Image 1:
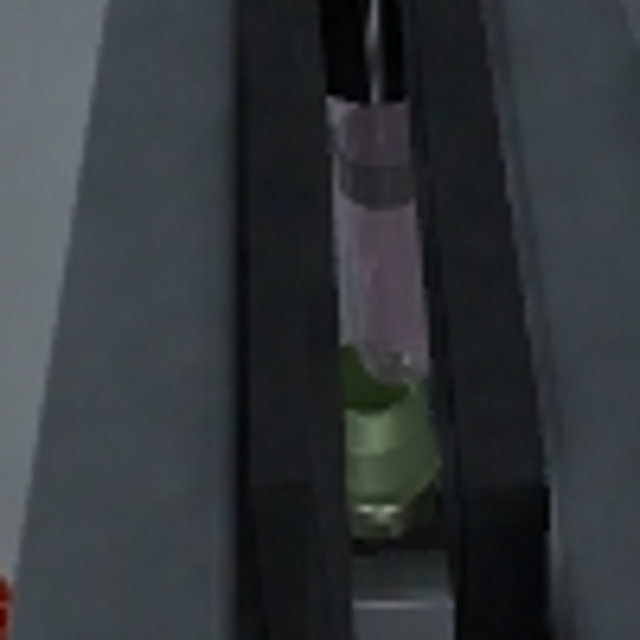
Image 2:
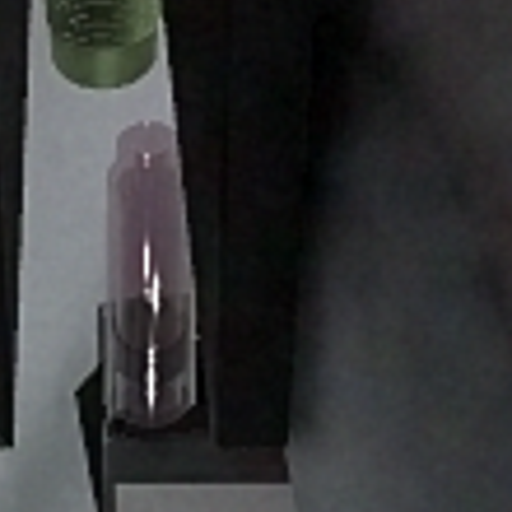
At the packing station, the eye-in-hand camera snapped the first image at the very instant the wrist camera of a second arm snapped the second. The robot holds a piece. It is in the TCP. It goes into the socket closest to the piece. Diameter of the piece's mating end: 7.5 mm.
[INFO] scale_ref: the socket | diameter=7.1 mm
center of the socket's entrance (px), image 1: (368, 375)
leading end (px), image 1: (399, 355)
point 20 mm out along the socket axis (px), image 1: (352, 202)
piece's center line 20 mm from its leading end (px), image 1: (384, 169)
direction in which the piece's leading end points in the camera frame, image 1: [0.07, 0.69, 0.72]
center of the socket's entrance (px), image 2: (104, 57)
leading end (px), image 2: (150, 144)
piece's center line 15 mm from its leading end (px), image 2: (150, 284)
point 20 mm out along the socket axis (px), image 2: (108, 249)
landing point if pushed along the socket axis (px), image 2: (150, 76)
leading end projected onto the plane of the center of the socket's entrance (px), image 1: (403, 409)
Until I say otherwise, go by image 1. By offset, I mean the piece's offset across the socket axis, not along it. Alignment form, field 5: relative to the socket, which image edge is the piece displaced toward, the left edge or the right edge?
Right edge
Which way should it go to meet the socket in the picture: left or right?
Left
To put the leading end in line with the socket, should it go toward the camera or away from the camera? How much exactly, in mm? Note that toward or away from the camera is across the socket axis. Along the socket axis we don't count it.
3.5 mm away
